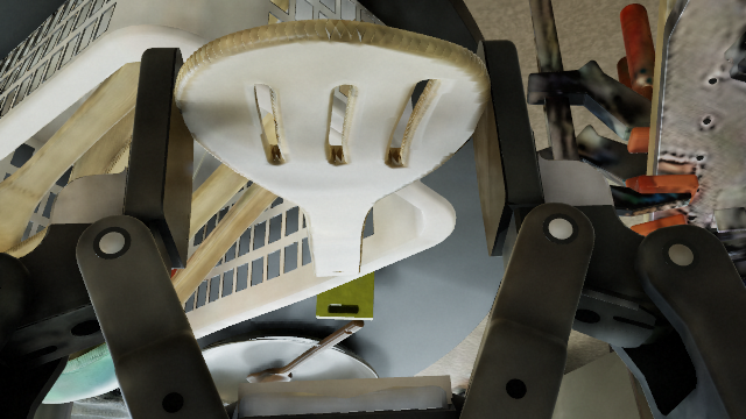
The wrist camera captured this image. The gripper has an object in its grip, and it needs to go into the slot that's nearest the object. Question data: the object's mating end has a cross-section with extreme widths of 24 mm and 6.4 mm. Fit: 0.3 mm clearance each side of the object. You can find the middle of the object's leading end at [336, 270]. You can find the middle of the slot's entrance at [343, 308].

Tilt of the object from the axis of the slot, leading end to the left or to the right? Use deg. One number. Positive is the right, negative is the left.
-2.1
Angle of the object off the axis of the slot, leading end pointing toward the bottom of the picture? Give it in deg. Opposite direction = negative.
0.8
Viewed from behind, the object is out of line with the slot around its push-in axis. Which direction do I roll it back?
Clockwise
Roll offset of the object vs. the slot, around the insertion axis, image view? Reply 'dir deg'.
ccw 5.0
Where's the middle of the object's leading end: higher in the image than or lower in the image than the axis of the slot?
higher
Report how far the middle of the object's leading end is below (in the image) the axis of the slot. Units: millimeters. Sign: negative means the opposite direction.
-6.1
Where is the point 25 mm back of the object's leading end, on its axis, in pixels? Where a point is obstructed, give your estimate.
[336, 263]
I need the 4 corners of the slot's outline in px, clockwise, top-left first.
[327, 303], [358, 304], [358, 313], [327, 312]
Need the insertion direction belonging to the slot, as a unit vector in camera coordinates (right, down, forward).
[-0.02, 0.18, 0.98]
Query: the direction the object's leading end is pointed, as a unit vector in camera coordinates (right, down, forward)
[-0.05, 0.19, 0.98]
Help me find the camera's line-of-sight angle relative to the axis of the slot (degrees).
3.6
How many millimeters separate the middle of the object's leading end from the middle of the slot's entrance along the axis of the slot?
Hard to tell from nearly end-on: roughly 174 to 240 mm. A look from the side would settle it.
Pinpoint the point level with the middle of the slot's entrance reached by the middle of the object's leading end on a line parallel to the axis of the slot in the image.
[344, 301]
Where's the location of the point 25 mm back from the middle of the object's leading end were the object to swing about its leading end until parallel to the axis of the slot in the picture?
[335, 264]
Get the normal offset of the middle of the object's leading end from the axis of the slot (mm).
6.1
